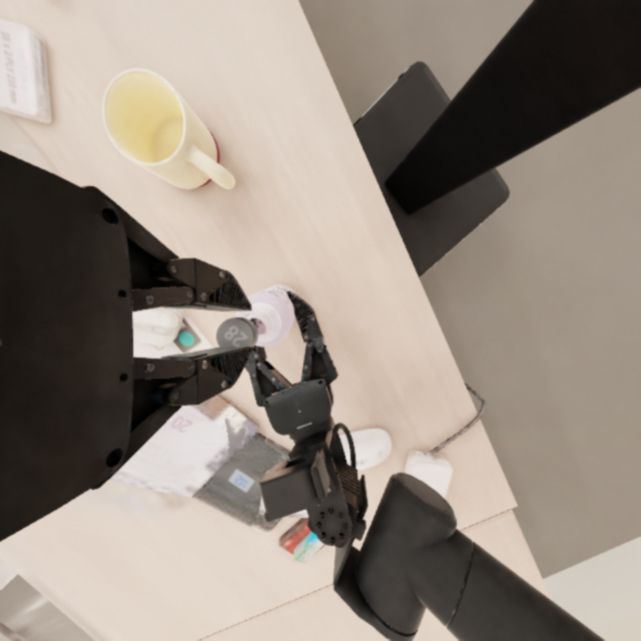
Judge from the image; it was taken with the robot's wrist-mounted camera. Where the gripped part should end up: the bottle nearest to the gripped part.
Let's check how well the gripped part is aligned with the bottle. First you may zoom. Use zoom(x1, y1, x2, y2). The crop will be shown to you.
zoom(190, 280, 300, 390)
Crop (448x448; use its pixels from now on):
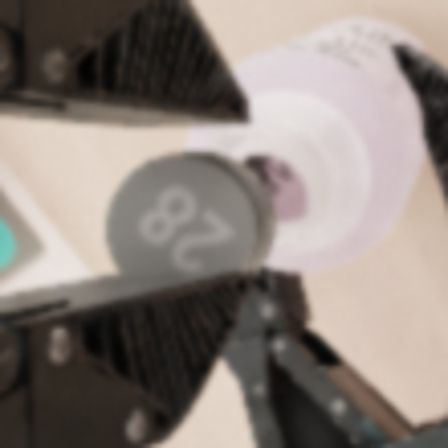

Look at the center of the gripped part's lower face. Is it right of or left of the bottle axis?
left

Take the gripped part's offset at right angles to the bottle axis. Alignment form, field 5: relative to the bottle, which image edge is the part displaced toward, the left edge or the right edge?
Left edge

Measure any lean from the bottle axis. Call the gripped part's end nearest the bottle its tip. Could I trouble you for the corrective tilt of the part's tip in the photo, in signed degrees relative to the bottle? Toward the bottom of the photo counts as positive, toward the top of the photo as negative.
-14°

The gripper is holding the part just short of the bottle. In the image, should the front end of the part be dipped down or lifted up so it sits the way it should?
up

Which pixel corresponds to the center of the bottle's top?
(263, 200)

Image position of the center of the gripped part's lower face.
(203, 224)

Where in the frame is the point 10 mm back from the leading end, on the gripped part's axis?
(191, 226)

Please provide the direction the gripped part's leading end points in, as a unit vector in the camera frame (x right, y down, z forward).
[-0.10, 0.02, 0.99]

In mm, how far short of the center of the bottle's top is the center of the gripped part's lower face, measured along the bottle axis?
Can't tell exactly at this size: roughly 11 to 36 mm. A closer look would help.

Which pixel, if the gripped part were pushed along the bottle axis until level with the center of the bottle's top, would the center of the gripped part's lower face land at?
(234, 196)

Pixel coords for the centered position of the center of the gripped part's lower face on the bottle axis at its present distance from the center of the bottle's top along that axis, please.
(234, 229)
